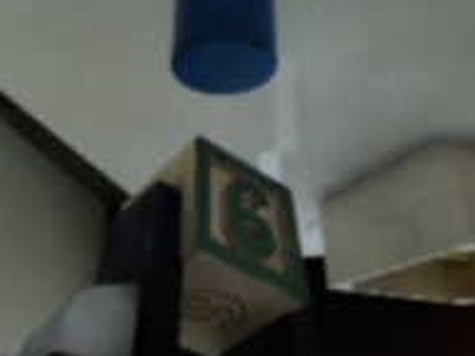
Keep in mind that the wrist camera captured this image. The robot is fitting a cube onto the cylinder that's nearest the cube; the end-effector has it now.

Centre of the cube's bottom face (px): [205, 196]
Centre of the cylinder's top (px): [224, 70]
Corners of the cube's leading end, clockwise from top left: [121, 202], [196, 132], [291, 189], [213, 247]
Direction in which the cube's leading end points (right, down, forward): [-0.01, -0.61, 0.79]
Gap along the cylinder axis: 34.0 mm
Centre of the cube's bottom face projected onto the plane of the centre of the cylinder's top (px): [207, 81]
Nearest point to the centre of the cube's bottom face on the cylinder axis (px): [224, 188]
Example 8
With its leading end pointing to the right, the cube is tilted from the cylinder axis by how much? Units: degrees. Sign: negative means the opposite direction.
-1
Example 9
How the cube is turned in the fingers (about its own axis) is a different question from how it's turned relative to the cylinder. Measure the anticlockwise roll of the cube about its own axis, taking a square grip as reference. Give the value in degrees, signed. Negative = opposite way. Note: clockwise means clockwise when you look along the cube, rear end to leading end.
-1
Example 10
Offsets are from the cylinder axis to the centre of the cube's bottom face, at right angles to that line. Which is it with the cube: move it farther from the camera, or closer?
Move it closer to the camera, 5.3 mm.
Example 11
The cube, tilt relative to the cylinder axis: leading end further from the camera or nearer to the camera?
Further
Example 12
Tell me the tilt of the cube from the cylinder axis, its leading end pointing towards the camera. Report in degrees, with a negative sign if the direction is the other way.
-21
